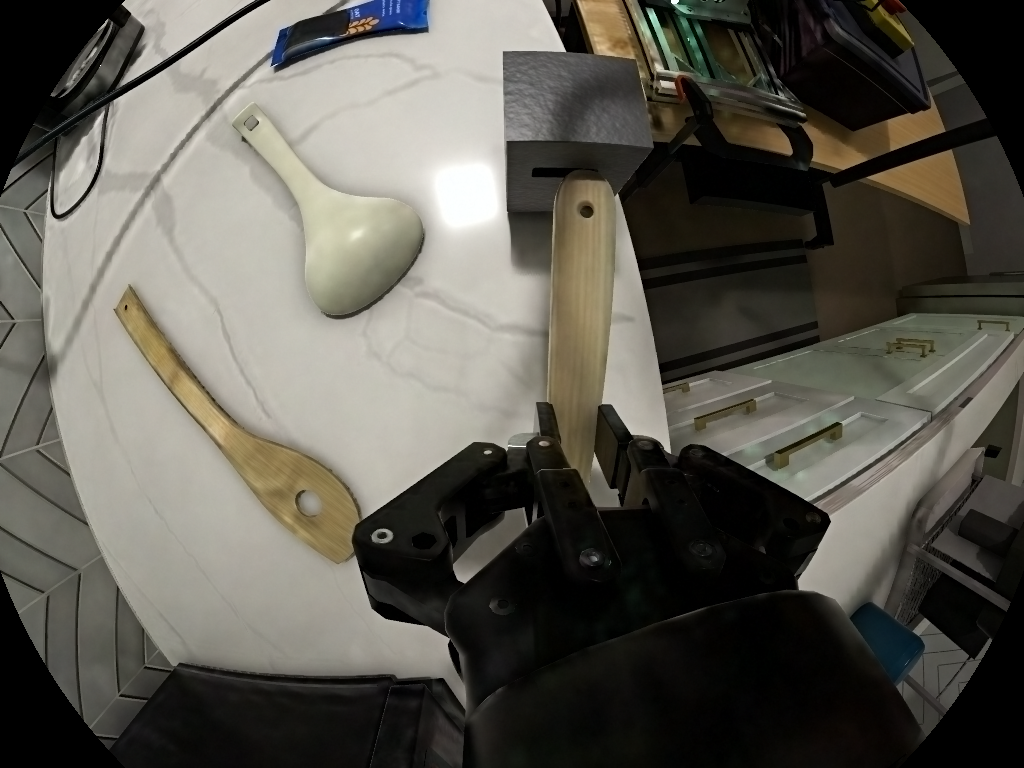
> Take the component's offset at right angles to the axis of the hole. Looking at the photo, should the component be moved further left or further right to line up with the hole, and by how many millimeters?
Further left, 9.9 mm
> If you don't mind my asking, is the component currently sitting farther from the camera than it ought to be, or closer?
closer
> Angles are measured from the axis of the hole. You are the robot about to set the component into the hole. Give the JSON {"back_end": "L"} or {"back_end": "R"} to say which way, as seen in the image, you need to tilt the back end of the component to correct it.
{"back_end": "R"}
